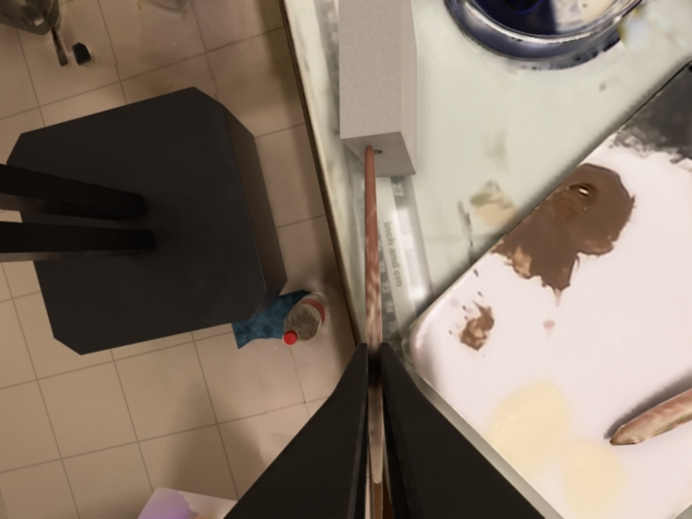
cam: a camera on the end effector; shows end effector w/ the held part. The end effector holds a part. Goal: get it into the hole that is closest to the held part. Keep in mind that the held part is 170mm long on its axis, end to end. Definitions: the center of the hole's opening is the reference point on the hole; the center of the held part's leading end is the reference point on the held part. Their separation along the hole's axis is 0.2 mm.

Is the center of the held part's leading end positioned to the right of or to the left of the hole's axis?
Left
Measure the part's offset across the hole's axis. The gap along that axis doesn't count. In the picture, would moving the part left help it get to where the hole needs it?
No
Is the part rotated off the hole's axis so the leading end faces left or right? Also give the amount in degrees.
1 degree left
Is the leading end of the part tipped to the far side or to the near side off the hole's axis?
Near side
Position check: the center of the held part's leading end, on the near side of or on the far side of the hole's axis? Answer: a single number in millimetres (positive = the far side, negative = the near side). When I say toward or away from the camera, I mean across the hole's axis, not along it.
-7.4
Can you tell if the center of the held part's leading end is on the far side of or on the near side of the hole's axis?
Near side
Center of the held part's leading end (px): (369, 145)
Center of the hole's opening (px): (374, 152)
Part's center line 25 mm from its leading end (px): (371, 223)
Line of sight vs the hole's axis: 73 degrees
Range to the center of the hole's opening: 10.8 cm
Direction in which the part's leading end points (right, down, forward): [-0.04, -0.98, -0.19]
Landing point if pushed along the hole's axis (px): (369, 145)
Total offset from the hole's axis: 7.6 mm
